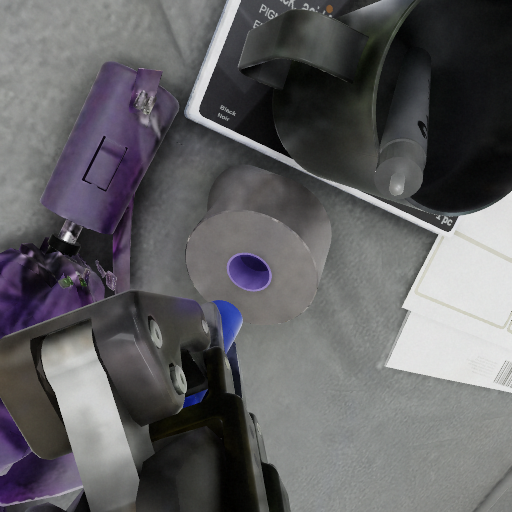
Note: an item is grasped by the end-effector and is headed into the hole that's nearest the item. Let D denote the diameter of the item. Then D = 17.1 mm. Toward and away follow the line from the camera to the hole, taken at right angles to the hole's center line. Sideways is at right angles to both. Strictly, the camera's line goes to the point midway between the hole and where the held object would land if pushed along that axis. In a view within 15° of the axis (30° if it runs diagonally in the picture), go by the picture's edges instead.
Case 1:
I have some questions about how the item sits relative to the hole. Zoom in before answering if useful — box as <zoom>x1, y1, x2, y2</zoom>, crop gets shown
<zoom>190, 240, 310, 360</zoom>
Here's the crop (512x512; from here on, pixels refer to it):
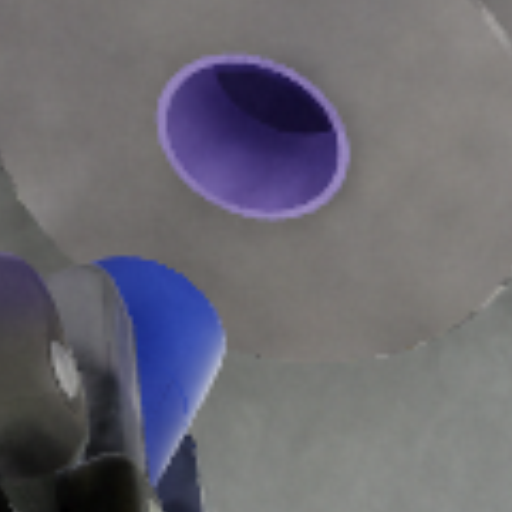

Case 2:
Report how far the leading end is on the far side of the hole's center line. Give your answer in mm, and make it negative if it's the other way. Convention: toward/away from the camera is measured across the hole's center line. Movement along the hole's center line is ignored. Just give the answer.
5.9

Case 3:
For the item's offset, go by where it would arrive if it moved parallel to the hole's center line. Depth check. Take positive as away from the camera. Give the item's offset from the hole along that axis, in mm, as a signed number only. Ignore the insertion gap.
+5.9

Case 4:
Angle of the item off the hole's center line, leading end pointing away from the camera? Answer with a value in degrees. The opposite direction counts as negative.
1.2

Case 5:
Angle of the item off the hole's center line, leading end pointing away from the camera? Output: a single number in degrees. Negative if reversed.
1.2

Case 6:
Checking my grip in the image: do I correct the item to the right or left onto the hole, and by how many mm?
Right, 0.9 mm

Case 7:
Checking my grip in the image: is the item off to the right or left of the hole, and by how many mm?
Left, 0.9 mm

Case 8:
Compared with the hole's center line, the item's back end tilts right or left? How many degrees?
Left, 1.2°

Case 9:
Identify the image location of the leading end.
(144, 323)

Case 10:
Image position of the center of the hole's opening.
(251, 138)

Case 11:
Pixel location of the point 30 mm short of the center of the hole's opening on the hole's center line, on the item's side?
(159, 315)

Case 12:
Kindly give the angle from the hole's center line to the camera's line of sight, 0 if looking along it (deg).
39.7°

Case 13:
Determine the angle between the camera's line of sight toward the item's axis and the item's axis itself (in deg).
44.7°

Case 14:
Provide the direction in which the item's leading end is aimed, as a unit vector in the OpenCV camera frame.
[0.29, -0.51, 0.81]

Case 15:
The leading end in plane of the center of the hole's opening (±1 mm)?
No

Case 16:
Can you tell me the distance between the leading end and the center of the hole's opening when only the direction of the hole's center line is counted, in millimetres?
26.3 mm

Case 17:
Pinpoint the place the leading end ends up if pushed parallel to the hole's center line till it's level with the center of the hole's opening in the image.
(225, 171)
